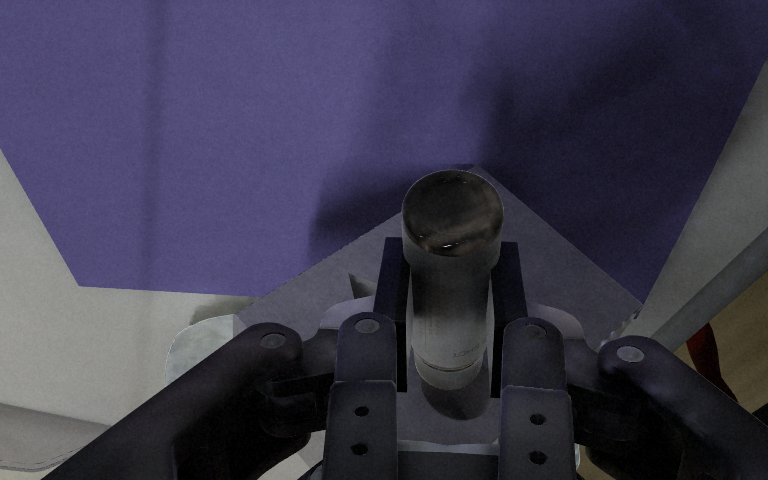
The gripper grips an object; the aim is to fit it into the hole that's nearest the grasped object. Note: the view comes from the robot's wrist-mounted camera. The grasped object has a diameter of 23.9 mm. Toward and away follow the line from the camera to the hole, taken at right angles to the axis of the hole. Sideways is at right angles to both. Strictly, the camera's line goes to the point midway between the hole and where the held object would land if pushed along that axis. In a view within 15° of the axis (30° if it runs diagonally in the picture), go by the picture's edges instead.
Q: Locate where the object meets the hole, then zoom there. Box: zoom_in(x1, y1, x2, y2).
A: zoom_in(180, 40, 620, 480)
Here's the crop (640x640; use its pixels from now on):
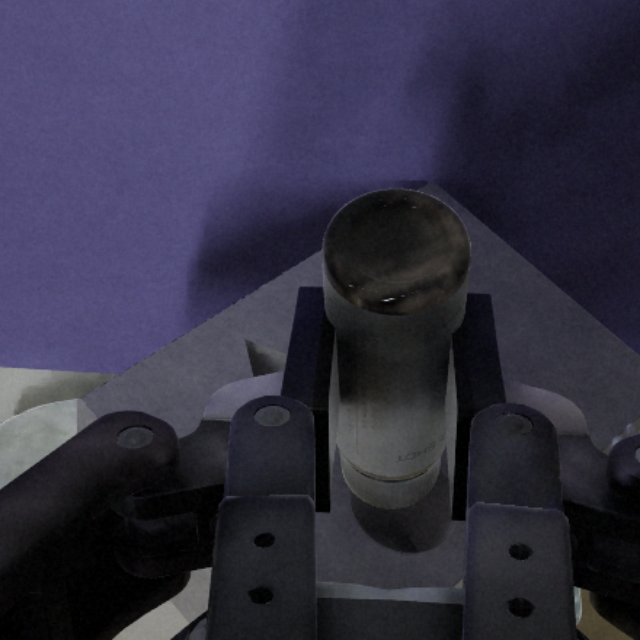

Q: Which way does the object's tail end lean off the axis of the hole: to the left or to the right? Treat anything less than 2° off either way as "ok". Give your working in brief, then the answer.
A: Leading end at (390, 465)
50 mm back along its center line: (393, 336)
If it were straight, that would be at (451, 329)
The difference has a component of 48.5 px to the left
At about 5.63 px/mm, that's 48.5 / 5.63 = 8.6 mm
Its tail end leans asin(8.6 / 50) = 10° that way, so its leading end points to the right
Answer: left

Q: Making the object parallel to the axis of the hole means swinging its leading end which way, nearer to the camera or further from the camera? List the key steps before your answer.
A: Leading end at (390, 465)
50 mm back along its center line: (393, 336)
If it were straight, that would be at (451, 329)
The difference has a component of 27.2 px nearer to the camera
At about 4.35 px/mm, that's 27.2 / 4.35 = 6.3 mm
Its tail end leans asin(6.3 / 50) = 7° that way, so its leading end points further from the camera
Answer: nearer

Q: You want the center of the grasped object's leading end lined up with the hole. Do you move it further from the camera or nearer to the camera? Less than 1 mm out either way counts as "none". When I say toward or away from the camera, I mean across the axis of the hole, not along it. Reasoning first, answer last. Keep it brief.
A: Leading end at (390, 465), hole at (404, 501)
Gap along the axis ≈ 31.4 mm
Pushed straight in, it lands at (360, 530)
Its miss has a component of 45.4 px nearer to the camera
Scale that way ≈ 3.66 px/mm
Offset = 45.4 / 3.66 = 12.4 mm
Answer: further

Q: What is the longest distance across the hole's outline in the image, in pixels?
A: 113 px

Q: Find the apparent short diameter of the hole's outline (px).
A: 95 px

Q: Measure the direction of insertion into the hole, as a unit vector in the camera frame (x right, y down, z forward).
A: [-0.15, 0.61, 0.78]

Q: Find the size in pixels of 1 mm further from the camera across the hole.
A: 3.6

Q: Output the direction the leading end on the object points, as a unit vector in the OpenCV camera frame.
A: [0.06, 0.59, 0.81]

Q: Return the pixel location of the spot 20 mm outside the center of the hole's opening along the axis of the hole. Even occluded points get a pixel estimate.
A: (424, 460)

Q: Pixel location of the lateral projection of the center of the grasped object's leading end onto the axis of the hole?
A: (437, 435)
